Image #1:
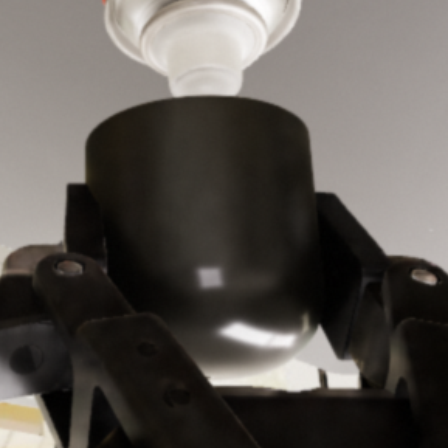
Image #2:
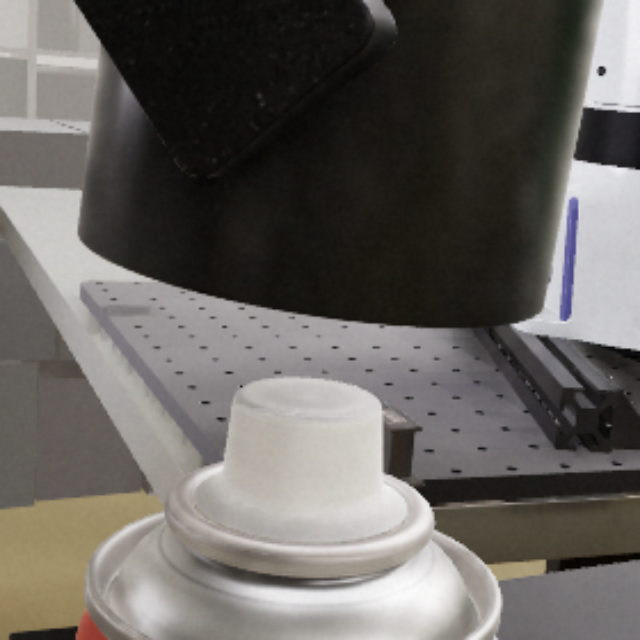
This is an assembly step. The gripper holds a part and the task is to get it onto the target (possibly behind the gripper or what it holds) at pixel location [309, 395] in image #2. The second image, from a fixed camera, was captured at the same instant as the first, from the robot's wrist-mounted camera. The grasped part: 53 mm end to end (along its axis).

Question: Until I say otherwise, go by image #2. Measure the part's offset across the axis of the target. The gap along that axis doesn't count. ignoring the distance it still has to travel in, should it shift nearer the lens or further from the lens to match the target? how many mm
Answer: further from the lens, 3.4 mm

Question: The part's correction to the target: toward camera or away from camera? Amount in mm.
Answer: Away from camera, 3.4 mm.

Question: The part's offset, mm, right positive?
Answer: -0.6 mm

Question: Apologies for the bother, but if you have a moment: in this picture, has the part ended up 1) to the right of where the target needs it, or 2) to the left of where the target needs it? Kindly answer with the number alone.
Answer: 2

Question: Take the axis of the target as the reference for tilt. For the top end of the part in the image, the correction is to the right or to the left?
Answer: left

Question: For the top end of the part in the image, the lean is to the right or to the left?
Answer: right
